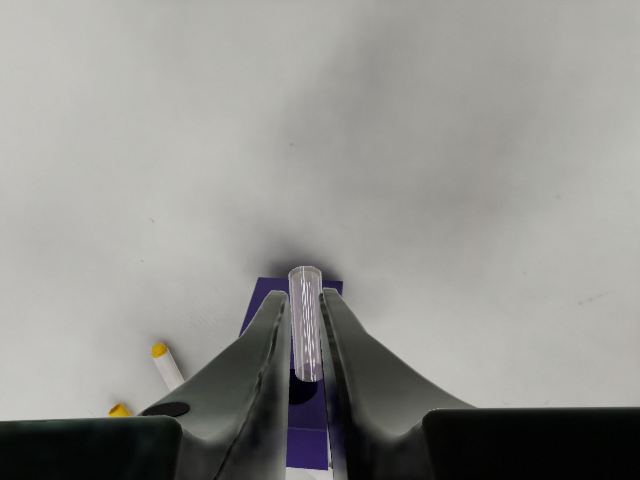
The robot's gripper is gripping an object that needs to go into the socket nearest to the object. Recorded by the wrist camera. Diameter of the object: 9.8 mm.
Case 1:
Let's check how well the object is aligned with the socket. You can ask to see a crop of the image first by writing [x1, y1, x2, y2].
[220, 250, 390, 420]
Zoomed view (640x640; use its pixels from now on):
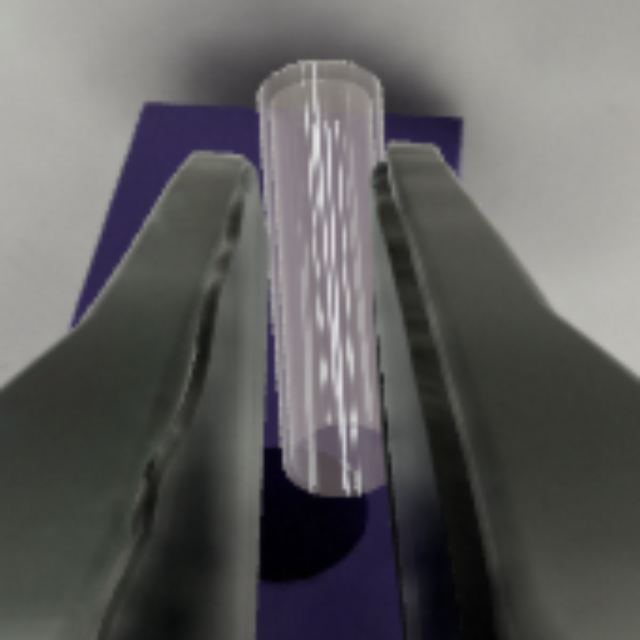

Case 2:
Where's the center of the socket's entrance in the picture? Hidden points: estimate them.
(282, 511)

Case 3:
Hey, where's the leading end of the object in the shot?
(342, 456)

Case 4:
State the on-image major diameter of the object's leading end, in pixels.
118 px

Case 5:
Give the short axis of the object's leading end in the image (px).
78 px

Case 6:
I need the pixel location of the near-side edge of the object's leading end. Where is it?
(345, 497)

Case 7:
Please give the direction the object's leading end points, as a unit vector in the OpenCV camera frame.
[0.04, 0.90, 0.43]

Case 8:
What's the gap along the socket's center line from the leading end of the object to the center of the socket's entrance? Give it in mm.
5.4 mm

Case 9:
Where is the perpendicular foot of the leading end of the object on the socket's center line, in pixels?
(279, 467)

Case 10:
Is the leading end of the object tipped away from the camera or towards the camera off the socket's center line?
Towards

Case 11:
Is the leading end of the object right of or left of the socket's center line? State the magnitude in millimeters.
Right, 5.2 mm

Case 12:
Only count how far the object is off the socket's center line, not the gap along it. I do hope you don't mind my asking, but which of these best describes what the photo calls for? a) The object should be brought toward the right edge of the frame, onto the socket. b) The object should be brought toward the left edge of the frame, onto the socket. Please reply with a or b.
b

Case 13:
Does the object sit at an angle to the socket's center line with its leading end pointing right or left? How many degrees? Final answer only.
Right, 1°
